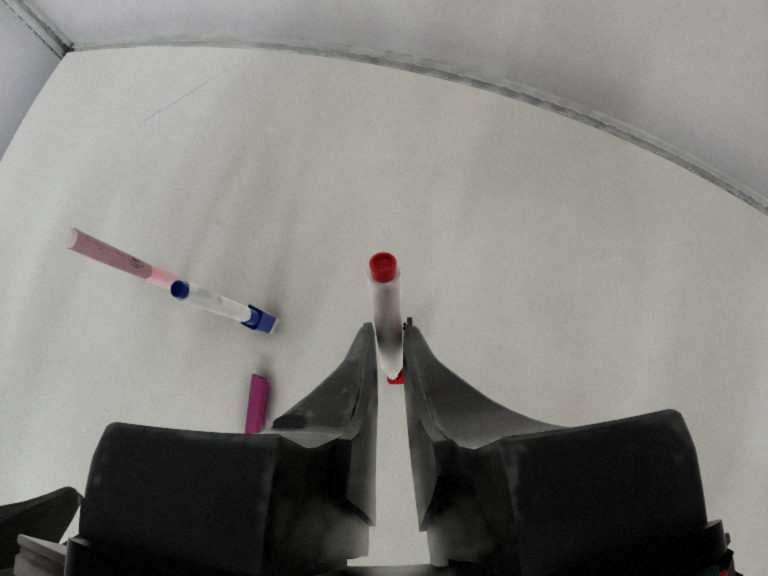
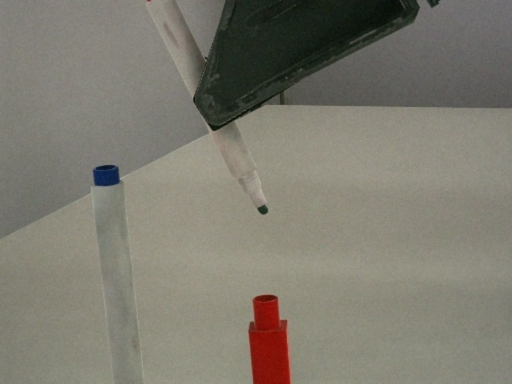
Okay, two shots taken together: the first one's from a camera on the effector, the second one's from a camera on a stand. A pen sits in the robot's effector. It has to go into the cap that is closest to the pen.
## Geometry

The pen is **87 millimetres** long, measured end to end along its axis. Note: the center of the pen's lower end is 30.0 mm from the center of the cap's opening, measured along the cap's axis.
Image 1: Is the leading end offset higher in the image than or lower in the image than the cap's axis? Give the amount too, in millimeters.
lower, 2.5 mm
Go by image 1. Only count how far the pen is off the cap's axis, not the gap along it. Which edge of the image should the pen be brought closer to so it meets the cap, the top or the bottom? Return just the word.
top
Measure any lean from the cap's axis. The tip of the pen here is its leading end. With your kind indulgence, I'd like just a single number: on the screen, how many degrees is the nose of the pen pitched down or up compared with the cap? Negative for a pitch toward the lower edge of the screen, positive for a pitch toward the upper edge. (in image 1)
-22°
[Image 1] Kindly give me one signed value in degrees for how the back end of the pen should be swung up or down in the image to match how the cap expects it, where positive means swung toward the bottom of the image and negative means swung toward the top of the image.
+22°
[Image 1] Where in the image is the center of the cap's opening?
(395, 372)
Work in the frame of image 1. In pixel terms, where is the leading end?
(392, 377)
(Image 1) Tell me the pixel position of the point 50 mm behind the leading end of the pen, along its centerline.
(388, 326)
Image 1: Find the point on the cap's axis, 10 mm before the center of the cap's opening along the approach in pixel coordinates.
(394, 372)
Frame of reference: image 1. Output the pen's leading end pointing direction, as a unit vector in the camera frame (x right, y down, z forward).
[0.05, 0.56, 0.83]
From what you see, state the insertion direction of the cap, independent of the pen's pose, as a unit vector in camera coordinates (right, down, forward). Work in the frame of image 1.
[0.10, 0.21, 0.97]
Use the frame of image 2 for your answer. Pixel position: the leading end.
(265, 214)
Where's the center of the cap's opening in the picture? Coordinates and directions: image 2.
(265, 298)
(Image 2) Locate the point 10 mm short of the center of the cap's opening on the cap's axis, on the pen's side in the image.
(262, 270)
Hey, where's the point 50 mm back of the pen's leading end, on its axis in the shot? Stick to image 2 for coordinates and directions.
(200, 83)
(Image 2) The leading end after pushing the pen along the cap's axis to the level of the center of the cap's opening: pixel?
(272, 297)
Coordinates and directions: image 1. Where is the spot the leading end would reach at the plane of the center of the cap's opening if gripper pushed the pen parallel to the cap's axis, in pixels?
(397, 377)
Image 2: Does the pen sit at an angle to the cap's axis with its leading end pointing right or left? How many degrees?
right, 21 degrees
